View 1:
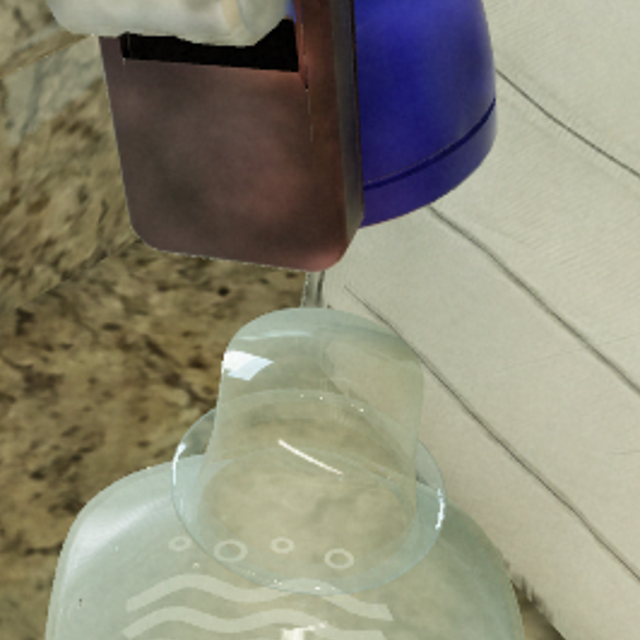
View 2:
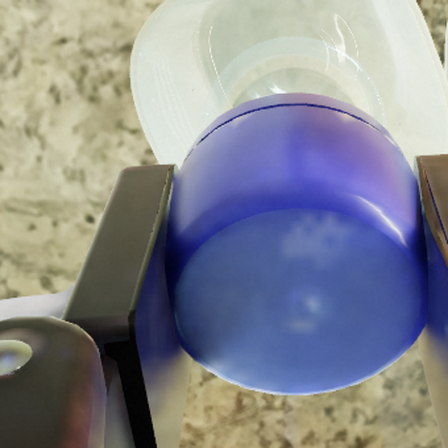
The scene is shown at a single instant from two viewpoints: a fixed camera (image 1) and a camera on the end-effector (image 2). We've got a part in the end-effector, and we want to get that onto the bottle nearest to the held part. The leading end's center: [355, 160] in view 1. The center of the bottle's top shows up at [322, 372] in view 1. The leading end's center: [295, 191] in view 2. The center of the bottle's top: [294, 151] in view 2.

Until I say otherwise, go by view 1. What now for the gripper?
Swing the part's tail end 20° right and 4° toward the camera, pivoting on its leading end. Then slide it straight on.
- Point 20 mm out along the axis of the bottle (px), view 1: [341, 233]
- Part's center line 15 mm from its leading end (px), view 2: [297, 267]
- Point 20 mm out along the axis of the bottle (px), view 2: [293, 178]
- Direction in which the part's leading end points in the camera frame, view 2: [-0.05, -0.60, 0.80]
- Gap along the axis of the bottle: 30 mm
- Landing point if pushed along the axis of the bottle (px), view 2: [296, 148]
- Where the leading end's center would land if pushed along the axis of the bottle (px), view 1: [325, 375]
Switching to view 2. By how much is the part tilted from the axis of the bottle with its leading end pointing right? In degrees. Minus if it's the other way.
-1
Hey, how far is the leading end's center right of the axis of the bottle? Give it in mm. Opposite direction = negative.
0
